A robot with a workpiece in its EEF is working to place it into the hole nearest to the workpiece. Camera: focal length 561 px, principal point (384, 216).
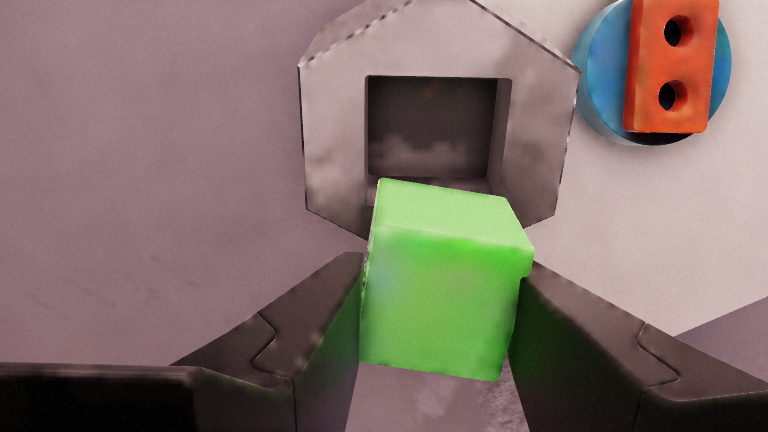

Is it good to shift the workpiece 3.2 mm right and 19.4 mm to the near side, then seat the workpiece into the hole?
Not yet. Tilt the workpiece's tail end 7.9° to the far side, pivoting on its leading end. Twist it 8.2° counterclockwise, as seen from its tail end. Then make that move, and guide it straight in.

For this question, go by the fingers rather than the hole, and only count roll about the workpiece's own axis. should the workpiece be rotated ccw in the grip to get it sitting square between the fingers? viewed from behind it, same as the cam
yes

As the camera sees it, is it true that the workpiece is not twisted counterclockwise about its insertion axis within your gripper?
Yes

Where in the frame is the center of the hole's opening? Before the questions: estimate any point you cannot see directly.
(434, 146)

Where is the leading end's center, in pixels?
(431, 244)

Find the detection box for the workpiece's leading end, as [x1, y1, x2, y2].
[360, 175, 507, 308]

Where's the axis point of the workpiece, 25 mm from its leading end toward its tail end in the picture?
(439, 302)

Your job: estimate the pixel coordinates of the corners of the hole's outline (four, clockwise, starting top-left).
(364, 74), (513, 78), (496, 209), (364, 205)

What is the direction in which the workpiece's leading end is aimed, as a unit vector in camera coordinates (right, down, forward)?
[0.02, -0.36, 0.93]

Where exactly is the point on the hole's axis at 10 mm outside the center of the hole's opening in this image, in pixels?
(437, 165)

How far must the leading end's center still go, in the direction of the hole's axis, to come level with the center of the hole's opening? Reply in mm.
8.3 mm

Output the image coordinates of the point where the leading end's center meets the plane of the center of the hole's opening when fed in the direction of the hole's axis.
(429, 225)
